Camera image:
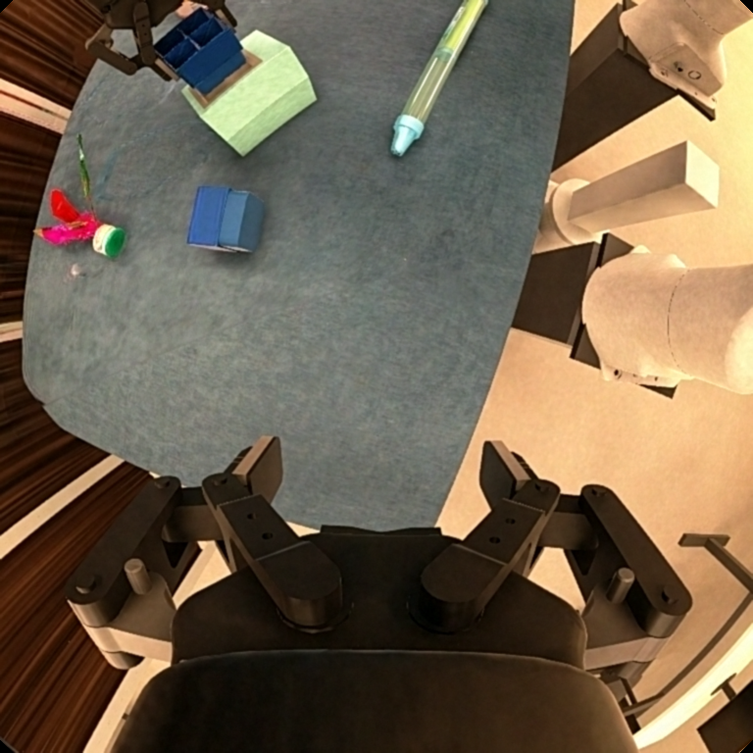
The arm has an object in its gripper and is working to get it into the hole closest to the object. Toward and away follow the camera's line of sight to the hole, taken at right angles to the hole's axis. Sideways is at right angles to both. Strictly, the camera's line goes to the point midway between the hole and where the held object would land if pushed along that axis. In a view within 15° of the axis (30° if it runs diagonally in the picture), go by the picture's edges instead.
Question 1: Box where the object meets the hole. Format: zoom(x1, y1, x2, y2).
zoom(160, 10, 300, 150)
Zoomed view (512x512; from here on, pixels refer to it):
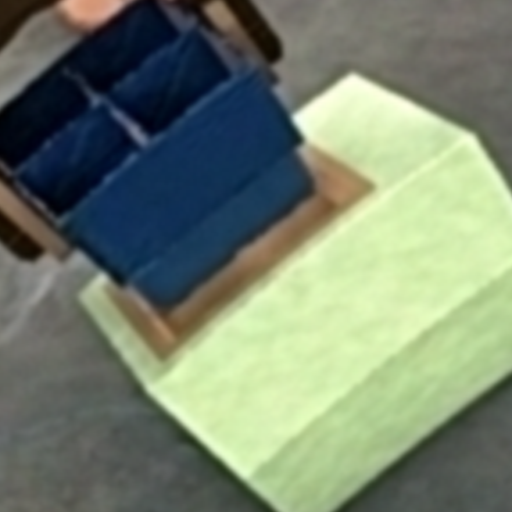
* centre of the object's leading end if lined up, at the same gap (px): (200, 206)
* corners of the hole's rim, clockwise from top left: (118, 279), (281, 145), (355, 194), (172, 343)
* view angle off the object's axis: 47°
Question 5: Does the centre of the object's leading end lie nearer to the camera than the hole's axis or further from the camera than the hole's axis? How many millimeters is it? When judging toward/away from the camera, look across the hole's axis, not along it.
Can't tell exactly from this view: probably between 4 mm nearer and 8 mm further. I'd look again from closer, or from another side.
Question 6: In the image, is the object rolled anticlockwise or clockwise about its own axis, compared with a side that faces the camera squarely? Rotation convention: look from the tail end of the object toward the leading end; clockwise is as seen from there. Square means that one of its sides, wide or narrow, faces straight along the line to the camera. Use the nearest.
anticlockwise
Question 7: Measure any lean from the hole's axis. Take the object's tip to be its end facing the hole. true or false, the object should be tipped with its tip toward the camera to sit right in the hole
true
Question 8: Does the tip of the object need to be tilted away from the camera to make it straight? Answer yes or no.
no
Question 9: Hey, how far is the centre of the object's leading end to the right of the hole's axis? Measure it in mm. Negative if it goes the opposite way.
-1
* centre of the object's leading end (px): (195, 205)
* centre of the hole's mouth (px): (228, 236)
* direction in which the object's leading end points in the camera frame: [0.05, -0.20, 0.98]
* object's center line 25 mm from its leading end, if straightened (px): (147, 154)
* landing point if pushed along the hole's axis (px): (223, 235)
